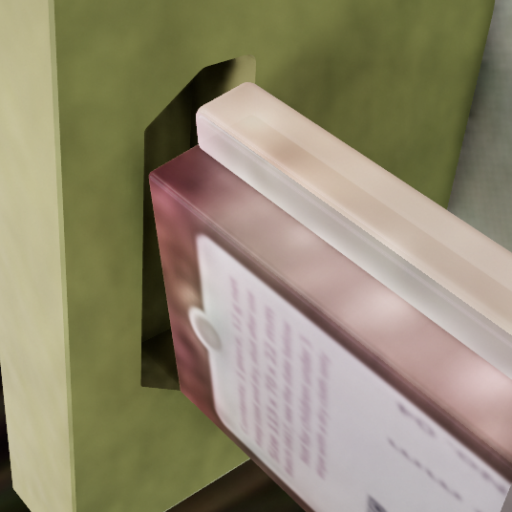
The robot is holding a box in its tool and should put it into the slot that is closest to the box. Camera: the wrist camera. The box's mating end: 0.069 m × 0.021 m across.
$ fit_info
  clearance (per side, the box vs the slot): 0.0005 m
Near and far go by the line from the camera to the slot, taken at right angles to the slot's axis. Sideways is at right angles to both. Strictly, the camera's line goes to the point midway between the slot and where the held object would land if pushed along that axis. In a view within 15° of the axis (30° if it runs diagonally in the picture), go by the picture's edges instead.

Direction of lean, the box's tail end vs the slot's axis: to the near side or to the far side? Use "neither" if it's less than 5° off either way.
neither
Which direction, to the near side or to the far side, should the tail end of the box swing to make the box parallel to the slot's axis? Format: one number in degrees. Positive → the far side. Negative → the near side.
-3
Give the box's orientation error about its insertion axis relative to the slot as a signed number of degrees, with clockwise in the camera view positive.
-11°
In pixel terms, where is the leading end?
(212, 262)
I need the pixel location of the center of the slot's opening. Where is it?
(194, 248)
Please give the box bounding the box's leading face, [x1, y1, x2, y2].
[149, 79, 261, 388]
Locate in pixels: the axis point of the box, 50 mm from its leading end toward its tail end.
(436, 447)
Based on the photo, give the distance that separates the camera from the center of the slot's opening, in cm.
16.8 cm
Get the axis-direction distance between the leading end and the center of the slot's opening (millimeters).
5.2 mm
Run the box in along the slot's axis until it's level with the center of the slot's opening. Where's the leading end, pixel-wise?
(193, 247)
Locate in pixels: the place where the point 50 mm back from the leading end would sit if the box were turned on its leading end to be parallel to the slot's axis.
(432, 442)
